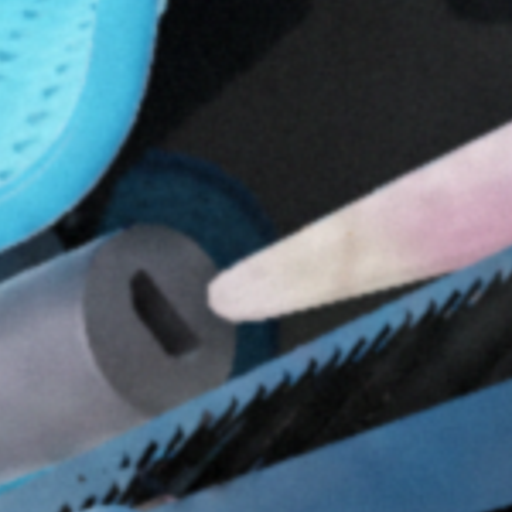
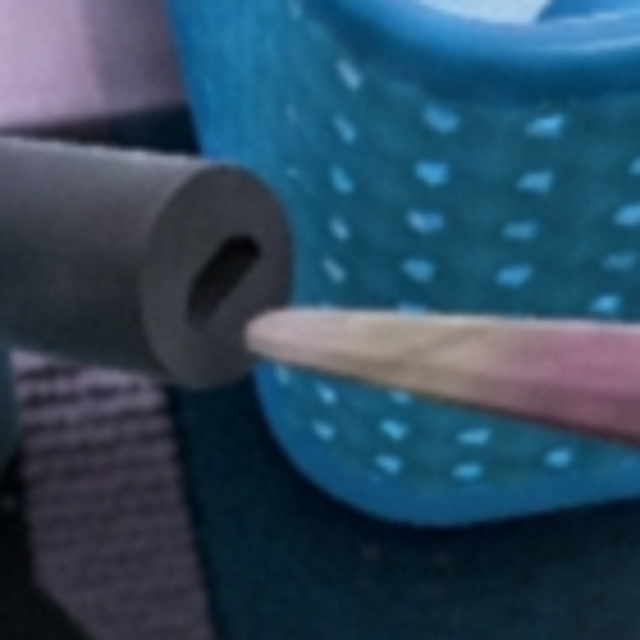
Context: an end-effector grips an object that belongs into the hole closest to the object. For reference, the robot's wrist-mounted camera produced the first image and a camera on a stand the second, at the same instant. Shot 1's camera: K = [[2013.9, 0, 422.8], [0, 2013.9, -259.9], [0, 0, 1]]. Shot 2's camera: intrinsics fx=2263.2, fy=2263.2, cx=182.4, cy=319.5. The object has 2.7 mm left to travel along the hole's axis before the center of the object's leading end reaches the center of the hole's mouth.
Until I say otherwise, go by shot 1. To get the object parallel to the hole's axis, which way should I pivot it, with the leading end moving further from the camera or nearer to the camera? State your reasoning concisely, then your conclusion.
If it were straight, the object would be seen about 42° from end-on
It's seen about 40° from end-on
Its rear end leans 42 - 40 = 2° nearer to the camera, so its leading end points further from the camera
Answer: nearer

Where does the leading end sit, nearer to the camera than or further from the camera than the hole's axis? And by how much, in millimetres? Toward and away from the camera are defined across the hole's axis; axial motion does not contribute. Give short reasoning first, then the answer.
Shot 1: leading end at [215, 306], hole at [161, 319]
Shot 2: leading end at [251, 328], hole at [219, 276]
Let g be the gap along the axis, d the offset away from shot 1's camera, and s the offset downward in shot 1
s ≈ 0.5 mm
In shot 1 it looks 3.9 mm out along the axis: 0.65 g + 0.76 d = 3.9
In shot 2 it looks 2.9 mm across the axis (down is positive): 0.9 d + 0.43 s = 2.9
Solving: g = 2.5 mm, d = 3.0 mm
Answer: further, 3.0 mm
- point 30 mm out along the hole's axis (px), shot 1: [450, 203]
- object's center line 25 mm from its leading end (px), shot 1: [448, 216]
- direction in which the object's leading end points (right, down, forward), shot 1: [-0.68, 0.41, 0.61]
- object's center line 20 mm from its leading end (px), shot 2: [507, 365]
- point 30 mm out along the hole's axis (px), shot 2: [622, 341]
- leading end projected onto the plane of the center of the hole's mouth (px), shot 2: [220, 322]
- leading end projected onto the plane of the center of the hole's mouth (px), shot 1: [192, 315]

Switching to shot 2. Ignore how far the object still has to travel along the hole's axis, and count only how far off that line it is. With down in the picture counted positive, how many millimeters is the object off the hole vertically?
2.9 mm
